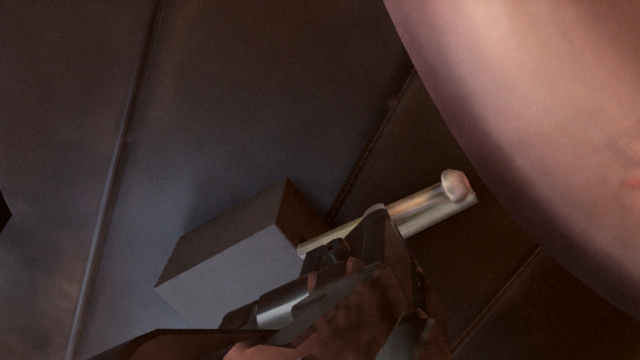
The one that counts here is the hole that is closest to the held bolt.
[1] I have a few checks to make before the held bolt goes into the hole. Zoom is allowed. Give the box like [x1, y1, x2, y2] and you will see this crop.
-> [260, 180, 380, 300]
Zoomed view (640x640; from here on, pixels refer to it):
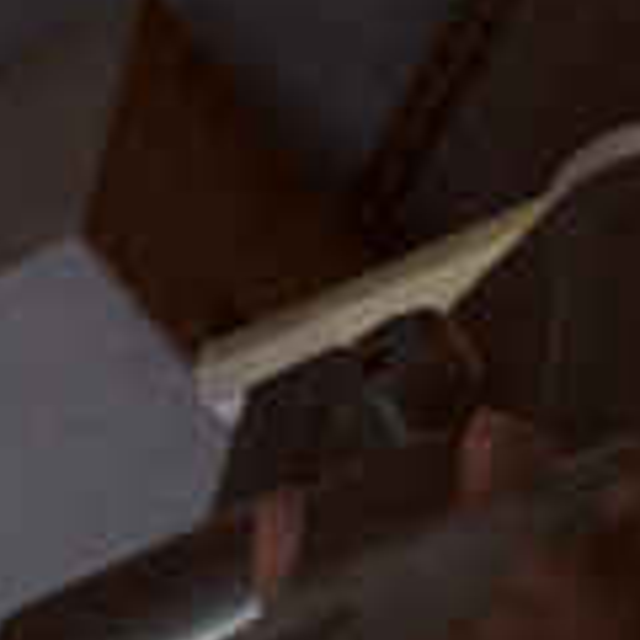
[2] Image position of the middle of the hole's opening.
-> (240, 345)
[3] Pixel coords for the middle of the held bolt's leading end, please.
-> (218, 387)
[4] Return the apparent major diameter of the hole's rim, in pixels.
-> 105 px
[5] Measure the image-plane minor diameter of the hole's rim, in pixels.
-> 43 px
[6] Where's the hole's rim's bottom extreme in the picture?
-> (264, 393)
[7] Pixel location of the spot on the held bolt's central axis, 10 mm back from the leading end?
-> (360, 325)
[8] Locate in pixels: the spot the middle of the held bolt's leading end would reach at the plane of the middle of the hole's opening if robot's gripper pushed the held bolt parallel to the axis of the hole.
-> (199, 397)
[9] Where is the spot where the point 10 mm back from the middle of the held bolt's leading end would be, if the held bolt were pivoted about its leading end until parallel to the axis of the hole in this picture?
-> (362, 314)
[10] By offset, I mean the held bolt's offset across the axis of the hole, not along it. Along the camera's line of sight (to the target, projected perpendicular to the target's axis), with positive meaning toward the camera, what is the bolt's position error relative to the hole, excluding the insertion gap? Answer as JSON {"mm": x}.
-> {"mm": 8.3}
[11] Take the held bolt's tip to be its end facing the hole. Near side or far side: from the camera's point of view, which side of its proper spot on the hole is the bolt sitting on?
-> Near side
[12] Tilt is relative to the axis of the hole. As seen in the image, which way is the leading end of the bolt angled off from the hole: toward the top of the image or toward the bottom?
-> top
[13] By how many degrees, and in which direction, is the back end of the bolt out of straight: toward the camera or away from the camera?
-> 5.0°, toward the camera
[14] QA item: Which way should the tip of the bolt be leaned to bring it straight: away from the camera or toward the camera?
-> The tip should be leaned 5.0° toward the camera.
